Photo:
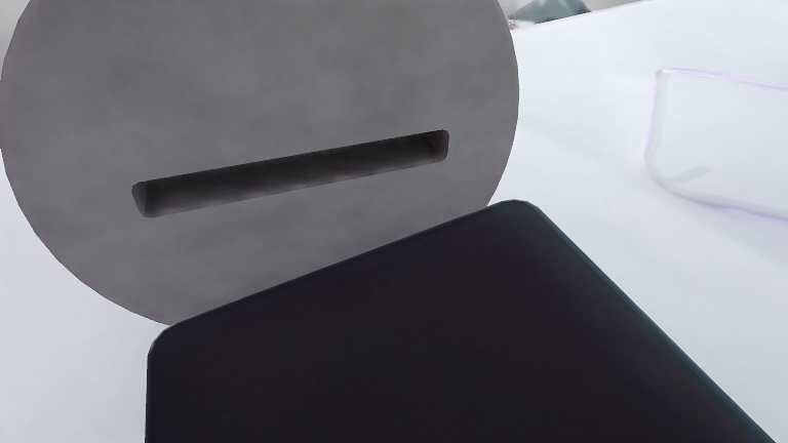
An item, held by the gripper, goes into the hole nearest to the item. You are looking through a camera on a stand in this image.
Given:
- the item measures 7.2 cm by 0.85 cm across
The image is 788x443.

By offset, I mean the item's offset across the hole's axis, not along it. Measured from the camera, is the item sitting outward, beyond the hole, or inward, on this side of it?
Outward

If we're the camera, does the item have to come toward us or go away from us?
toward us

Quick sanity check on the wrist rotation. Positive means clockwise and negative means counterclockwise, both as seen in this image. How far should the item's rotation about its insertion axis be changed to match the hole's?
9°

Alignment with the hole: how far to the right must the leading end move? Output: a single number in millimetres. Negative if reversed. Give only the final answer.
-0.9
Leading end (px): [352, 268]
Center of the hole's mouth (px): [306, 171]
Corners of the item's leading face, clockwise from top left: [155, 325], [515, 191], [514, 222], [176, 351]
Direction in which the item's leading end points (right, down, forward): [-0.35, -0.59, 0.73]
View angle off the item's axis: 46 deg
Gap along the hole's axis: 33.1 mm
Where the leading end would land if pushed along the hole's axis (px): [312, 175]
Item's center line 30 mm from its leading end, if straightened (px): [414, 411]
